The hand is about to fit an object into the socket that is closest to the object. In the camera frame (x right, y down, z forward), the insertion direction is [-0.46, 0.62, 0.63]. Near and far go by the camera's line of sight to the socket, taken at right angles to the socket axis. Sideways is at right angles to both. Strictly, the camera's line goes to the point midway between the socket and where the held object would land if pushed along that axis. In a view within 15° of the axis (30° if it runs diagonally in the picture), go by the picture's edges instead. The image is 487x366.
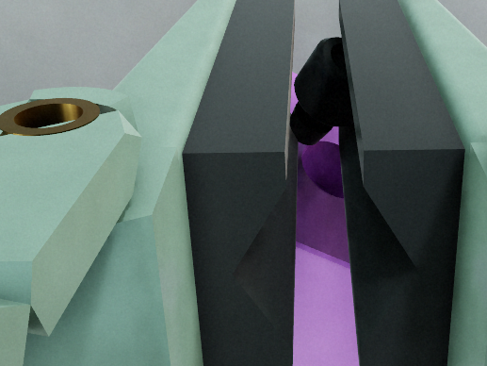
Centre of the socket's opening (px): (335, 169)
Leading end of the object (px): (302, 133)
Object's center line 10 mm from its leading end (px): (336, 84)
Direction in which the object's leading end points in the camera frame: [-0.49, 0.60, 0.63]
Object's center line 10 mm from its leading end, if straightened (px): (334, 82)
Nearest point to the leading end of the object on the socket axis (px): (345, 154)
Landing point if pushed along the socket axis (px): (292, 148)
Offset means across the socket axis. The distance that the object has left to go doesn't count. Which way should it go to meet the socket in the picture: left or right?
Right
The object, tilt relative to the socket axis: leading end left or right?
Left
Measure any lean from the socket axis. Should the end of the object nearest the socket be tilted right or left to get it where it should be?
right
